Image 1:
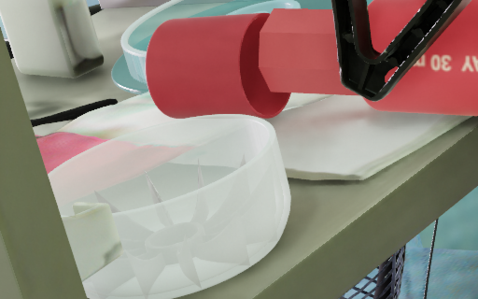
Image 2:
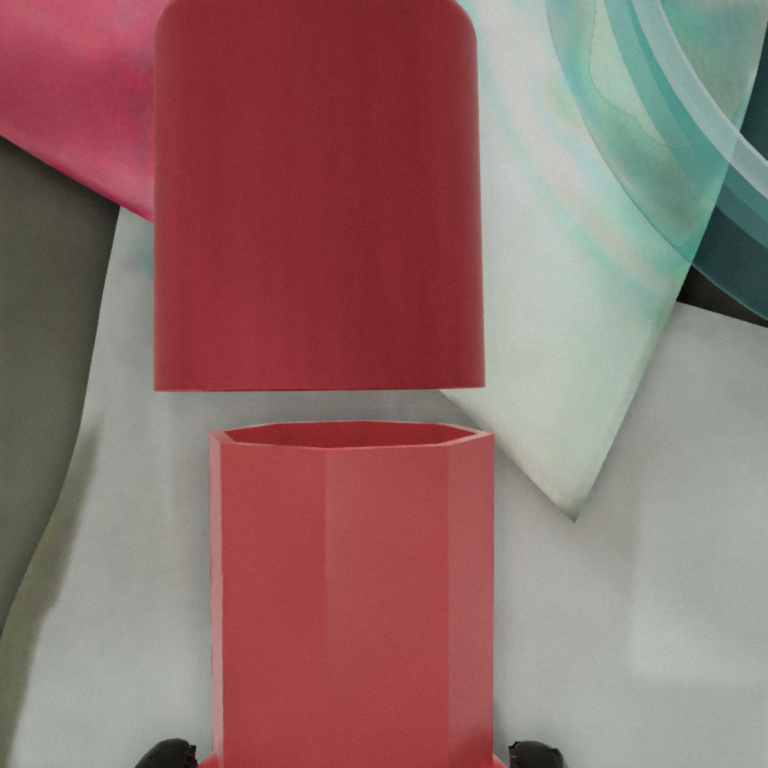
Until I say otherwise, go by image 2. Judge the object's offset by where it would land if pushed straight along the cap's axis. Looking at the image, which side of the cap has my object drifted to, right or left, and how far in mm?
Right, 2.7 mm
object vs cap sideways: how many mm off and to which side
2.7 mm, right
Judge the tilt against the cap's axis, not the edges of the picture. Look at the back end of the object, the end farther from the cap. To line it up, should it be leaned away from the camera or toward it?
Toward it
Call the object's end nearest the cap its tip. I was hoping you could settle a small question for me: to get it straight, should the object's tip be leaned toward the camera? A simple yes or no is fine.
No
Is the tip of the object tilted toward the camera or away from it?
toward
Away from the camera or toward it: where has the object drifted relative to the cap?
Toward it
